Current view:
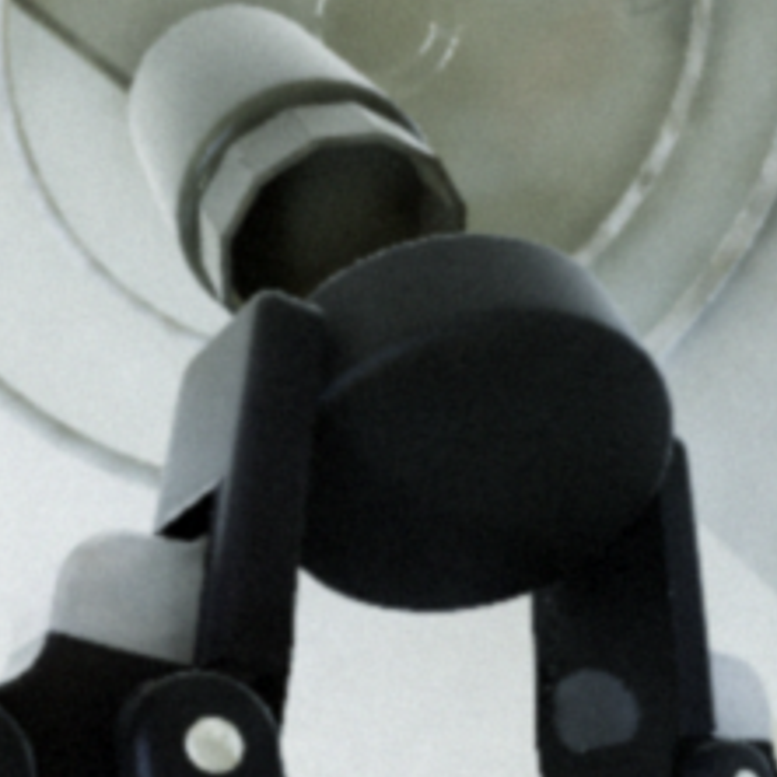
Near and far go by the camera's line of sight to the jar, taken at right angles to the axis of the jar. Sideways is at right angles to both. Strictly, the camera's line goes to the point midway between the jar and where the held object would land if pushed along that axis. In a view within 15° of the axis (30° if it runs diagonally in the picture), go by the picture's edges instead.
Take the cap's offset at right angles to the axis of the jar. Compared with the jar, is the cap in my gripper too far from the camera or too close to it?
It's too far from the camera.
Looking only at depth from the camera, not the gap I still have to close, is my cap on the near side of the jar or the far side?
It's on the far side.
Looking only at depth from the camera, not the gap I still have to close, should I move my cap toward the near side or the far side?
Toward the near side.
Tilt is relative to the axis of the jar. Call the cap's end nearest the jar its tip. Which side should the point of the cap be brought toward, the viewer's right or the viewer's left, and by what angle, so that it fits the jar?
The viewer's left, 12°
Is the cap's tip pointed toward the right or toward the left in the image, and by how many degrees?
Toward the right, 12°
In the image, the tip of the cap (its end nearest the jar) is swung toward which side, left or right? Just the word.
right
